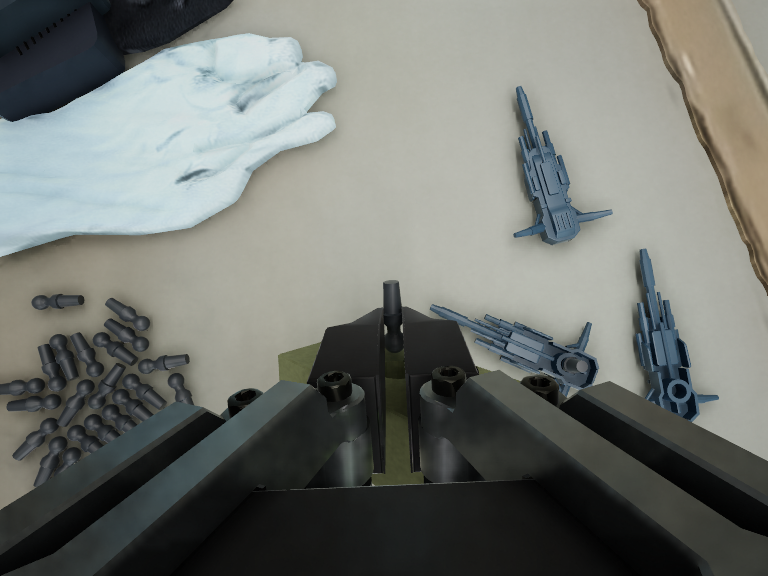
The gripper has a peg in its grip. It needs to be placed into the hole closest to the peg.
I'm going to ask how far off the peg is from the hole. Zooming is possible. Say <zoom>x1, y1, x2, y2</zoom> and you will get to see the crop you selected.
<zoom>320, 230, 500, 410</zoom>
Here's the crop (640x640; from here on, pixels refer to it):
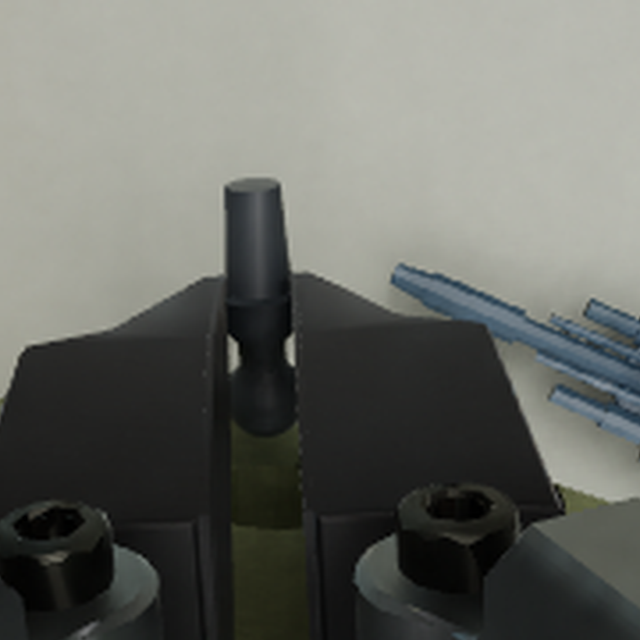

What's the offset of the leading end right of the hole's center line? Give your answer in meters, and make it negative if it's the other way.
-0.001

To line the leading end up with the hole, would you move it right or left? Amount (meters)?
right, 0.001 m

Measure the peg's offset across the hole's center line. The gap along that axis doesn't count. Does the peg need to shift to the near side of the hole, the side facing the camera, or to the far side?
near

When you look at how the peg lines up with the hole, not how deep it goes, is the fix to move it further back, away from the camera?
No

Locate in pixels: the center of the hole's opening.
[277, 496]

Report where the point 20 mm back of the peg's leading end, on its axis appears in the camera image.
[254, 218]

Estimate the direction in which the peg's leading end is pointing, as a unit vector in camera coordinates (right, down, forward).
[0.06, 0.96, 0.27]

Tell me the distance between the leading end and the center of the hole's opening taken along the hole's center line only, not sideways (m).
0.002 m

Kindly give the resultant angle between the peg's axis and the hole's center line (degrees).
5 deg
